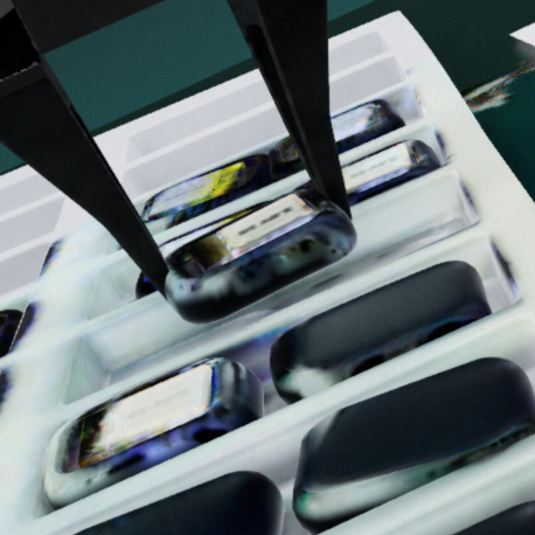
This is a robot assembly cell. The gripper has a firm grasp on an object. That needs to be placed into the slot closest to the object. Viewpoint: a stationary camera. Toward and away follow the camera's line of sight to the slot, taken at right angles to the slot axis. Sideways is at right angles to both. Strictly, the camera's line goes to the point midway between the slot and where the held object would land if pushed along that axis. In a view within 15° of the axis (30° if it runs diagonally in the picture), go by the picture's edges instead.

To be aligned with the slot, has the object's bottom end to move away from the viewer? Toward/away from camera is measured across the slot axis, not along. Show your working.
Lower end at (266, 274), slot at (270, 280)
Gap along the axis ≈ 3.3 mm
Pushed straight in, it lands at (271, 285)
Its miss has a component of 4.6 px toward the viewer
Scale that way ≈ 1.22 px/mm
Offset = 4.6 / 1.22 = 3.8 mm
So: Yes
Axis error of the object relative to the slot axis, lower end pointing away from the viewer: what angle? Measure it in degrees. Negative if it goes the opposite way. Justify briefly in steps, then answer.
If it were straight, the object would be seen about 71° from end-on
It's seen about 72° from end-on
Its upper end leans 72 - 71 = 1° away from the viewer, so its lower end points toward the viewer
So: -1
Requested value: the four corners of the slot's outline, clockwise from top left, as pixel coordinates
(75, 335), (452, 169), (484, 220), (60, 408)
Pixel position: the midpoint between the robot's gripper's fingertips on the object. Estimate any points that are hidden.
(263, 263)
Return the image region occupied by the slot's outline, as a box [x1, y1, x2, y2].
[60, 169, 484, 408]
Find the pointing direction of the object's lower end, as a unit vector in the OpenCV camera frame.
[0.34, 0.86, 0.38]
